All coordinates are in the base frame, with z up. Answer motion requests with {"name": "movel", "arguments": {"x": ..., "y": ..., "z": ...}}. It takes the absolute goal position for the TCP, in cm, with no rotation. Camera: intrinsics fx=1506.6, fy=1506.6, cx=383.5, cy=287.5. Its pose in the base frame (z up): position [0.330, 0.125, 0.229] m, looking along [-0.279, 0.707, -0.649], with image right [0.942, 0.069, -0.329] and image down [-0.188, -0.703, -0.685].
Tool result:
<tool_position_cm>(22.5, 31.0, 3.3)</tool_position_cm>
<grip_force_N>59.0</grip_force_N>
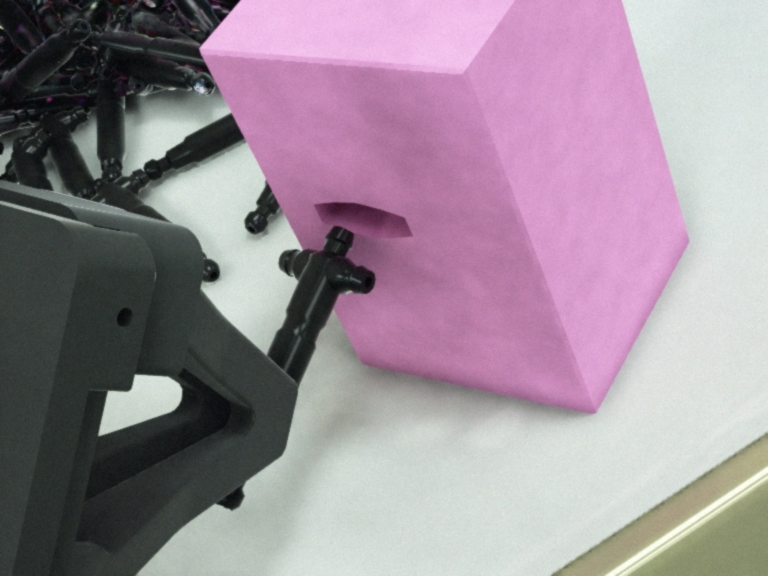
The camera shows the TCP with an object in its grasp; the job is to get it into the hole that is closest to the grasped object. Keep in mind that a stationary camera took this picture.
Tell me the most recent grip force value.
59.0 N

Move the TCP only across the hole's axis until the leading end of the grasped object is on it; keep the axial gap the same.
{"name": "movel", "arguments": {"x": 22.9, "y": 30.8, "z": 3.5}}
